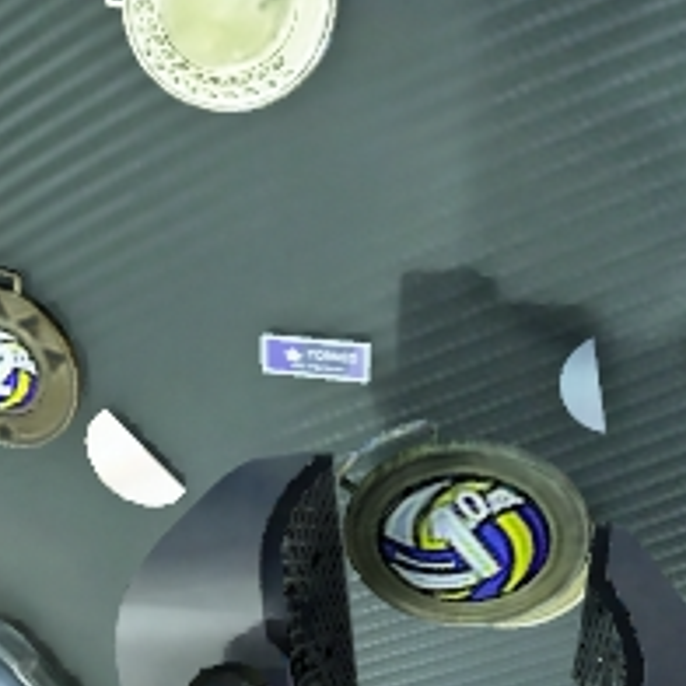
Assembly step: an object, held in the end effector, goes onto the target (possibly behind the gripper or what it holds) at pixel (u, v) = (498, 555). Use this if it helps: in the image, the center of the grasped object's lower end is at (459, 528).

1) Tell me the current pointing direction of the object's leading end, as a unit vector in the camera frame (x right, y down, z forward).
[0.03, -0.50, 0.86]
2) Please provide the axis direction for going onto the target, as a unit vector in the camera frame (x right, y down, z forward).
[0.04, -0.43, 0.90]
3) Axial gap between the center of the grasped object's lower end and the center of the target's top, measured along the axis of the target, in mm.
30.4 mm
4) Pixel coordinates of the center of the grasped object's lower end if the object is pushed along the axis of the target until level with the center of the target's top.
(466, 430)
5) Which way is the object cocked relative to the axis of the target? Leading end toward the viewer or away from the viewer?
Toward
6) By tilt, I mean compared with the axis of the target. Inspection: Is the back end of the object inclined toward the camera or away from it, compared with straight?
The back end is inclined 5° away from the camera.
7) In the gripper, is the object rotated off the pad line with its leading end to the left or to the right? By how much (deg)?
Can't tell exactly from this view: somewhere between 36 degrees left and 25 degrees right. A closer look or another angle would help.
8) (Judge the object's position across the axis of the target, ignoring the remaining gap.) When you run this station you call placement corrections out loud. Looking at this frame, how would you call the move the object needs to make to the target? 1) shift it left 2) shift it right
2
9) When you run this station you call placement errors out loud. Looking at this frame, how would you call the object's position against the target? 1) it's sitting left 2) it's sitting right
1
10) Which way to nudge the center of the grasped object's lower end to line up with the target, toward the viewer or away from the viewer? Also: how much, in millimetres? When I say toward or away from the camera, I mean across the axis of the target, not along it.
Away, 29.5 mm
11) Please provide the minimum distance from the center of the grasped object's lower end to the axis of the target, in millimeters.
30.4 mm
